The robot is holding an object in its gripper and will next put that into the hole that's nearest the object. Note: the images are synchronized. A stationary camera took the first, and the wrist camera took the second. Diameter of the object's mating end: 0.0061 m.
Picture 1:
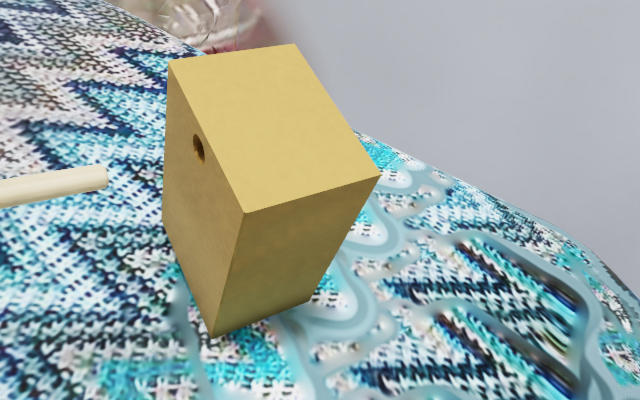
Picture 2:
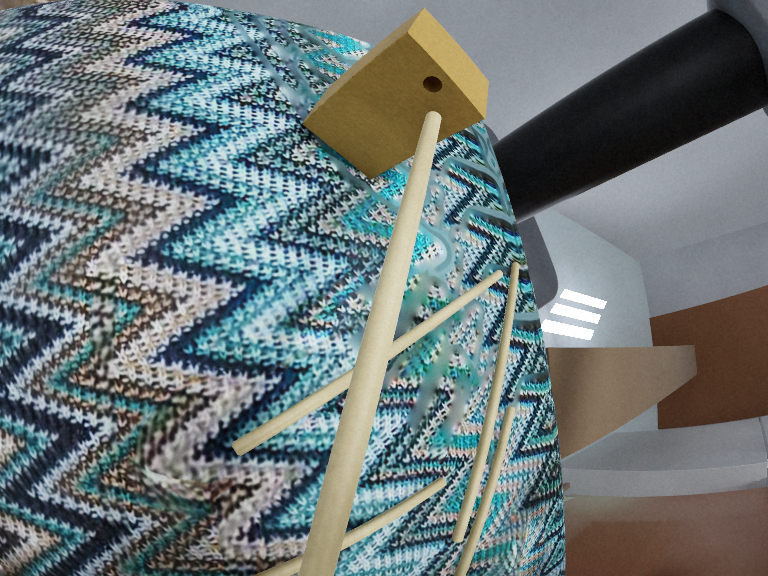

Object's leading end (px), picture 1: [106, 175]
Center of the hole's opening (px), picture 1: [198, 149]
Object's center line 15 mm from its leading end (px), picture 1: [36, 187]
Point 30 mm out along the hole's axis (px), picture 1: [78, 175]
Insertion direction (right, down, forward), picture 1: [0.85, -0.25, 0.46]
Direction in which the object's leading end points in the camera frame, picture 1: [0.84, -0.21, 0.50]
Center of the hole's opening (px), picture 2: [432, 84]
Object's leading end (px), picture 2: [433, 116]
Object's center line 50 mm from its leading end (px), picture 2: [411, 207]
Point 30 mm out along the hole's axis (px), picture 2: [419, 120]
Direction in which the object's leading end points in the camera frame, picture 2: [0.23, -0.85, 0.47]
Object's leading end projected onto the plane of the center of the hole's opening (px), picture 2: [442, 87]
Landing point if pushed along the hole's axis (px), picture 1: [204, 153]

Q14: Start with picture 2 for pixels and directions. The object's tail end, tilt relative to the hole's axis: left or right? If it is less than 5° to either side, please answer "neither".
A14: neither

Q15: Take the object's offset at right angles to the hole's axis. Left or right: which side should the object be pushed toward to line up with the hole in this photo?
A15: left

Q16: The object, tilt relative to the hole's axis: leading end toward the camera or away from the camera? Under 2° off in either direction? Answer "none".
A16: Away

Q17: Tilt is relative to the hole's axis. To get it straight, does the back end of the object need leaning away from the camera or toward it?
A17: Away from the camera

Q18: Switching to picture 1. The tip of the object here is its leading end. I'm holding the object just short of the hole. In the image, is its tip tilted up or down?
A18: Down
